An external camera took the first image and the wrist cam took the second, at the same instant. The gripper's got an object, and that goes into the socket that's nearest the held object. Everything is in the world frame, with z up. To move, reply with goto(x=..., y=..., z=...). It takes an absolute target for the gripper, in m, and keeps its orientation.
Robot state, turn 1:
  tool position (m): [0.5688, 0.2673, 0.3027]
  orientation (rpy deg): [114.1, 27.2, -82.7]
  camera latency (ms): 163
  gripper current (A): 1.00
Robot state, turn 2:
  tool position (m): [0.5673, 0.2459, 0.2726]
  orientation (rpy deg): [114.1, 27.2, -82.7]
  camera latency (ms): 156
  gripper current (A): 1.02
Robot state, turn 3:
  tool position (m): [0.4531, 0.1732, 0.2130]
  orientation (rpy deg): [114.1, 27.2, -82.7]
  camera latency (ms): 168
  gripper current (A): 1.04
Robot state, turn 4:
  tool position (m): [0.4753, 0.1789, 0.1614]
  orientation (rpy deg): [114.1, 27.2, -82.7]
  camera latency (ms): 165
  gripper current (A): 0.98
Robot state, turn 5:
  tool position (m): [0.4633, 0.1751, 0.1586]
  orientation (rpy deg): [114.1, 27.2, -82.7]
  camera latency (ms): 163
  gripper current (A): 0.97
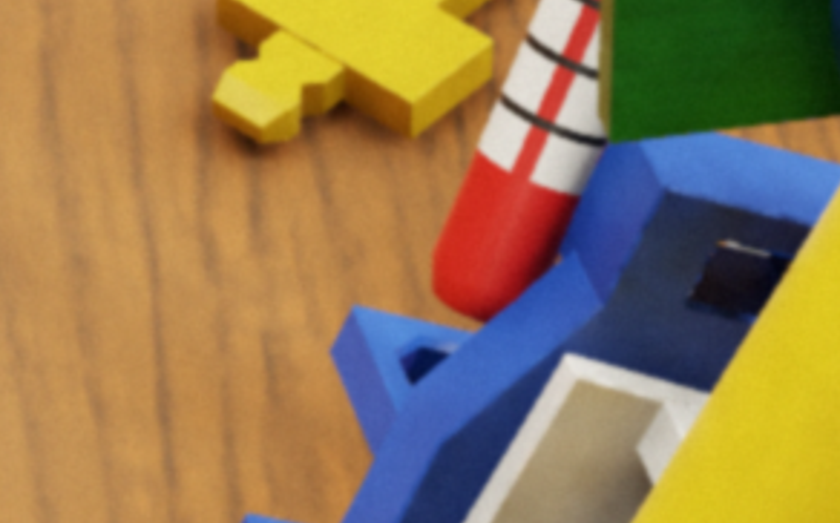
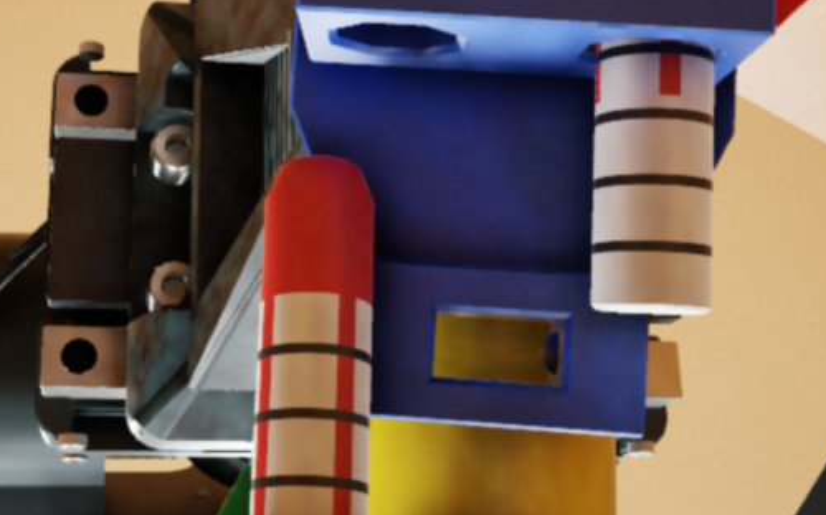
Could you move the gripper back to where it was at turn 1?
goto(x=0.5688, y=0.2673, z=0.3027)
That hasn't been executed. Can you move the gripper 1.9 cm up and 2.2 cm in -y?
goto(x=0.4633, y=0.1531, z=0.1776)
